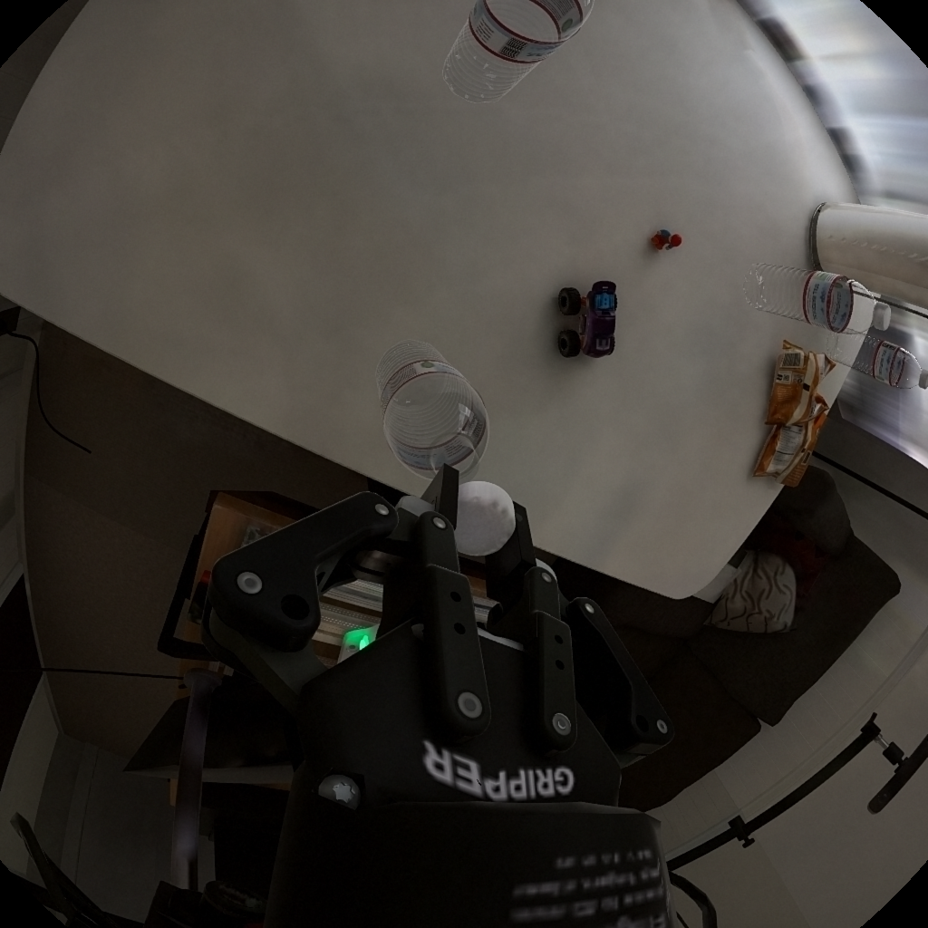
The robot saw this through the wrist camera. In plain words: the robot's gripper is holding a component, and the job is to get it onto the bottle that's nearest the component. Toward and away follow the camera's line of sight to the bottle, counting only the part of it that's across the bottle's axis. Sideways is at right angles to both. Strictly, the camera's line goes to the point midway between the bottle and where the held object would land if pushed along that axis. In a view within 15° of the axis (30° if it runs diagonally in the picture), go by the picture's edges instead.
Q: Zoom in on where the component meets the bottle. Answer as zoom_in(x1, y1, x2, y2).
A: zoom_in(340, 420, 510, 590)
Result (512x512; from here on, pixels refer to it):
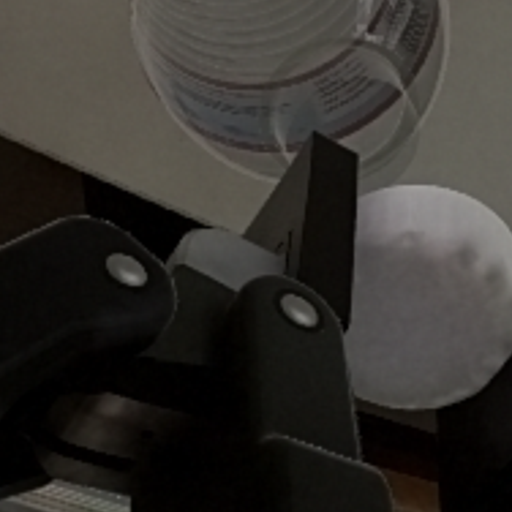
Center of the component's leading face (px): [414, 277]
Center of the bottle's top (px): [353, 140]
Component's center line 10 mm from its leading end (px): [415, 322]
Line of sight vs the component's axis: 34.2°
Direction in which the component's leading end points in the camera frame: [0.01, -0.46, 0.89]
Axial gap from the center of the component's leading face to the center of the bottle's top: 0.0456 m
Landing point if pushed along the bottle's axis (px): [337, 122]
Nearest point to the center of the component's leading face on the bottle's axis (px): [432, 297]
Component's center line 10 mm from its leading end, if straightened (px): [435, 320]
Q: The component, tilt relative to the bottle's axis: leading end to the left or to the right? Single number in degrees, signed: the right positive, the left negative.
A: 13.5
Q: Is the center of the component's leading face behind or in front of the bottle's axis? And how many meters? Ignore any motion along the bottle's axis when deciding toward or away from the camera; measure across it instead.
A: In front, 0.0044 m
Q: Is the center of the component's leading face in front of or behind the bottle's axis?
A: In front
